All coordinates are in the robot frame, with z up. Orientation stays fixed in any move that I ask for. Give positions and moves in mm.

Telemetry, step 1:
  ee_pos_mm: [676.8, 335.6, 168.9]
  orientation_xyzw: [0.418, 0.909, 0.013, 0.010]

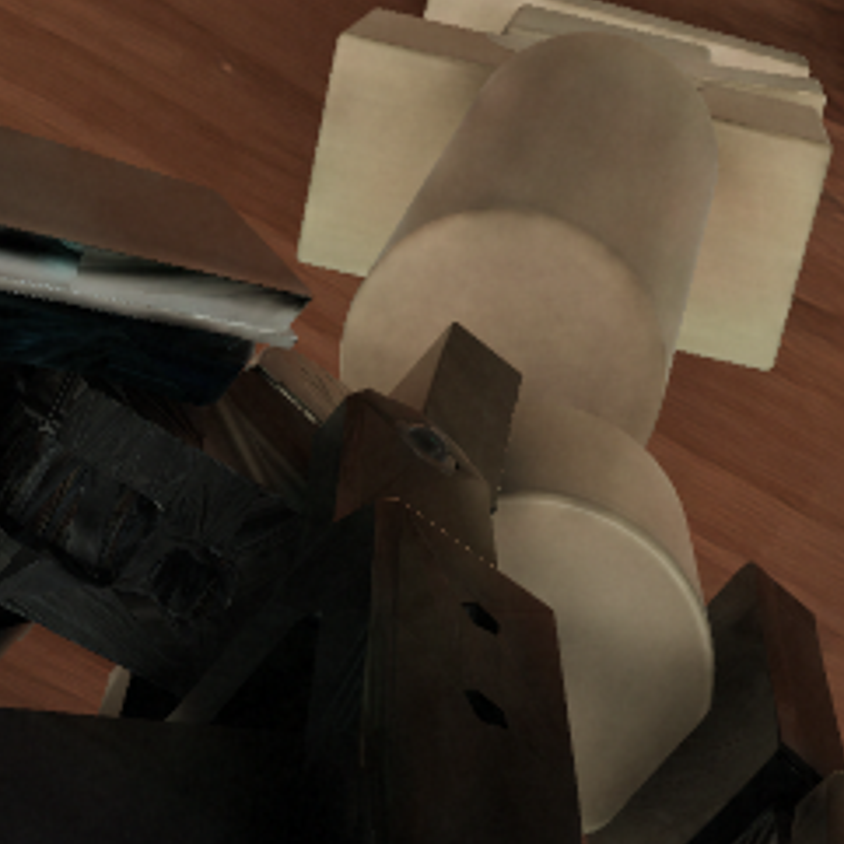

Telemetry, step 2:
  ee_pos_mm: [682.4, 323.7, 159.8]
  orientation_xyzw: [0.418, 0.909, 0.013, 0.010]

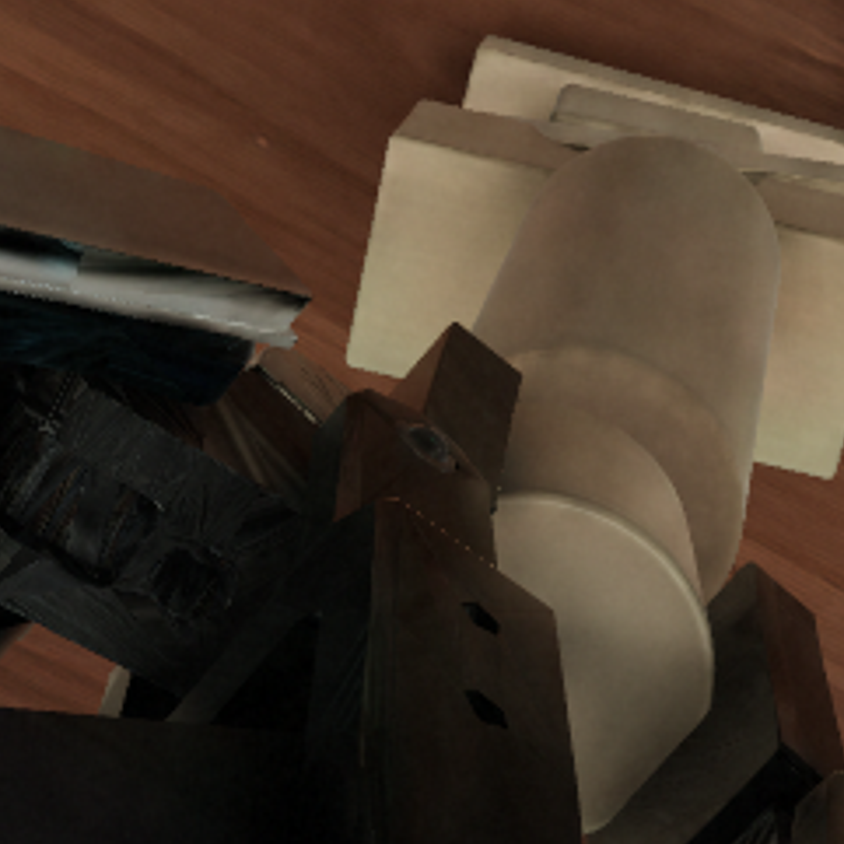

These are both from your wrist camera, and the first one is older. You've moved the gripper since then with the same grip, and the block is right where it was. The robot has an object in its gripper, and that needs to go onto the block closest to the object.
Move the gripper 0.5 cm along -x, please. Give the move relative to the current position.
[-5.0, 0.0, 0.0]
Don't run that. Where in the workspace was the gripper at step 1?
[676.8, 335.6, 168.9]
